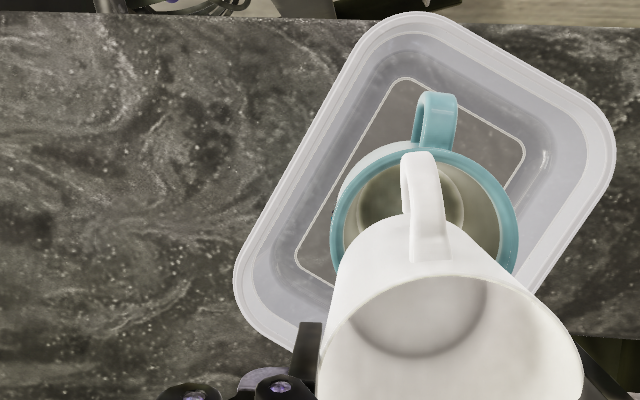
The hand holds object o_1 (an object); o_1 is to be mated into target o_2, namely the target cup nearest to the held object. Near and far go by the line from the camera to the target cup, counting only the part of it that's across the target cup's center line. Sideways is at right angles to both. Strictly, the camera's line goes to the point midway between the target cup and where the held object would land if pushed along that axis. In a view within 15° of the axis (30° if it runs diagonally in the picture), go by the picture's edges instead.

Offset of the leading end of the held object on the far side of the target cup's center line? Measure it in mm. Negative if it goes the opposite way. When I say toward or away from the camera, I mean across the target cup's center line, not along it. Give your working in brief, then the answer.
Leading end at (411, 286), target cup at (422, 241)
Gap along the axis ≈ 5.0 mm
Pushed straight in, it lands at (410, 283)
Its miss has a component of 35.6 px farther from the camera
Scale that way ≈ 2.23 px/mm
Offset = 35.6 / 2.23 = 16.0 mm
So: 16.0
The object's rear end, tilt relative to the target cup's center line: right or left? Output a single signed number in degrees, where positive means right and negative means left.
1
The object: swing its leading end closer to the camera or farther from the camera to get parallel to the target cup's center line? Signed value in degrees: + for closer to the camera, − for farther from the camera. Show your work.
If it were straight, the object would be seen about 18° from end-on
It's seen about 22° from end-on
Its rear end leans 22 - 18 = 4° farther from the camera, so its leading end points closer to the camera
So: -4
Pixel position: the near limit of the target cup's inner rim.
(394, 160)
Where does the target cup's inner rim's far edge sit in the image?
(450, 320)
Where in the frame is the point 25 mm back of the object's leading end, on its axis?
(419, 310)
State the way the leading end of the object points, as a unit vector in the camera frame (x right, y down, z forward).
[0.07, -0.20, 0.98]
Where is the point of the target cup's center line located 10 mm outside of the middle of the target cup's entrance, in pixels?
(425, 247)
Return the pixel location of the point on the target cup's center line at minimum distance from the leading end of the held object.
(423, 244)
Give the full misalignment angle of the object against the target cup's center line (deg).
4
